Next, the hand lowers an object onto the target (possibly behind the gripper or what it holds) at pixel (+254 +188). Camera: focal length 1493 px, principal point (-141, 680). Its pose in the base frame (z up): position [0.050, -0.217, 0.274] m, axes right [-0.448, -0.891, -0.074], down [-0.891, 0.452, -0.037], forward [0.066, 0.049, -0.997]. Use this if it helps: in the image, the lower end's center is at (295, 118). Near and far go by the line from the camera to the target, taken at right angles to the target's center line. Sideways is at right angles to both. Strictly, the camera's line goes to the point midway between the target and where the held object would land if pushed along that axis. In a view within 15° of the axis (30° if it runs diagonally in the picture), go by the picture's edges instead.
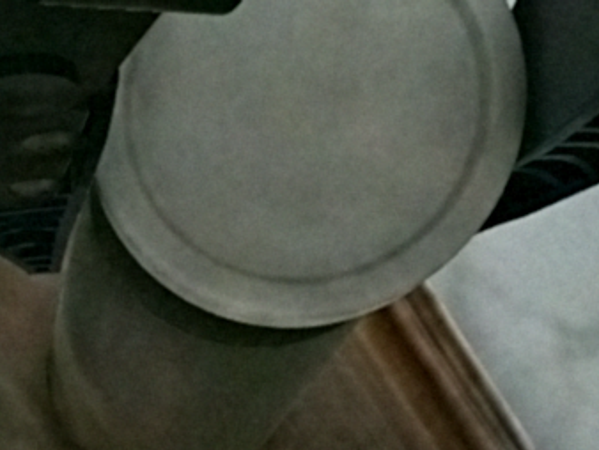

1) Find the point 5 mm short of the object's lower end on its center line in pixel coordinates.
(306, 100)
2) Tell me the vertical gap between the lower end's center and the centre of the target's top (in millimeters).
26.0 mm
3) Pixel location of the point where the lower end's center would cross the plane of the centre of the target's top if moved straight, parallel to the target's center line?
(247, 209)
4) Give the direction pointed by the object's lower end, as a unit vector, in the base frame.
[0.06, -0.02, -1.00]
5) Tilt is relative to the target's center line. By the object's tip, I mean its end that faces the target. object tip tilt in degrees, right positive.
-2
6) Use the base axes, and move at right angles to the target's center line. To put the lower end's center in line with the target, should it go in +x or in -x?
+x
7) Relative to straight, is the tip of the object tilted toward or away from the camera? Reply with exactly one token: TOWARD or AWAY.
AWAY
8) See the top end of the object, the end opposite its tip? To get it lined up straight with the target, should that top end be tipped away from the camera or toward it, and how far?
Away from the camera, 3 degrees.
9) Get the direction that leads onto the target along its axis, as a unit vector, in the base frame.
[0.00, 0.00, -1.00]
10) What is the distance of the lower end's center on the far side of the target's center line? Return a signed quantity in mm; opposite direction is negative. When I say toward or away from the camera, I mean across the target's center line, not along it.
-2.6
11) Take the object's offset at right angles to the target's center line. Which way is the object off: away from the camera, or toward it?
toward
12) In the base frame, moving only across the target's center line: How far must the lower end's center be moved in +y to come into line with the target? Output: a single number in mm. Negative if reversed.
-1.9
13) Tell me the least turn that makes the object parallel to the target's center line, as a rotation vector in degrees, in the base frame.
[1, 3, 0]
